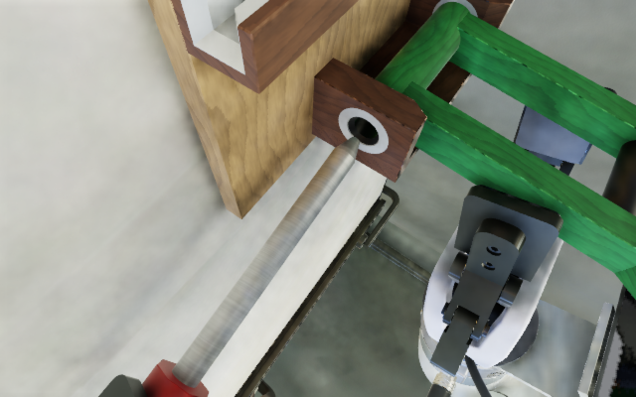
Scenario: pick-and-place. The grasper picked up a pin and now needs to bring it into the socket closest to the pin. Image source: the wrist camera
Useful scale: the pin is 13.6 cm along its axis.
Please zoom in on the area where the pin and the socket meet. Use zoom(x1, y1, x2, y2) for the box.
zoom(310, 110, 410, 210)
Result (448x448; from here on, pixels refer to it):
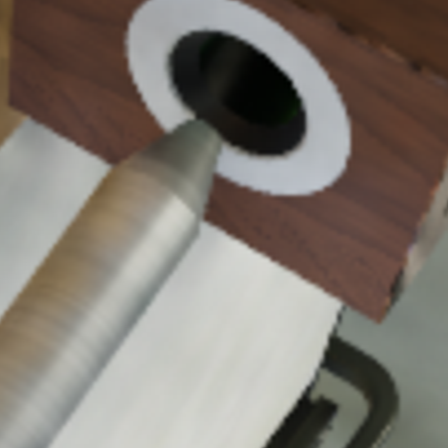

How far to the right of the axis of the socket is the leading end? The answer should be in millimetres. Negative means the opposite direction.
-0.1

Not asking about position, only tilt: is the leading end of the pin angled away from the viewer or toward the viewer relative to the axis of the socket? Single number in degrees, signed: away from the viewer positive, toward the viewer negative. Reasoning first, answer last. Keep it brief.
If it were straight, the pin would be seen about 56° from end-on
It's seen about 66° from end-on
Its back end leans 66 - 56 = 10° away from the viewer, so its leading end points toward the viewer
Answer: -10

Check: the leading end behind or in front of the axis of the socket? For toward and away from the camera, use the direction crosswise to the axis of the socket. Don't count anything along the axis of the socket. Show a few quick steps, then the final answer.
Leading end at [204, 131], socket at [237, 94]
Gap along the axis ≈ 2.9 mm
Pushed straight in, it lands at [224, 109]
Its miss has a component of 19.3 px away from the viewer
Scale that way ≈ 7.16 px/mm
Offset = 19.3 / 7.16 = 2.7 mm
Answer: Behind

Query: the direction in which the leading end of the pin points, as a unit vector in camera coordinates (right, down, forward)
[0.56, -0.79, 0.24]

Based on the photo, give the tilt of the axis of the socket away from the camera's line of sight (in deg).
55°

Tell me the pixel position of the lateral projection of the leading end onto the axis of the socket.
[217, 117]
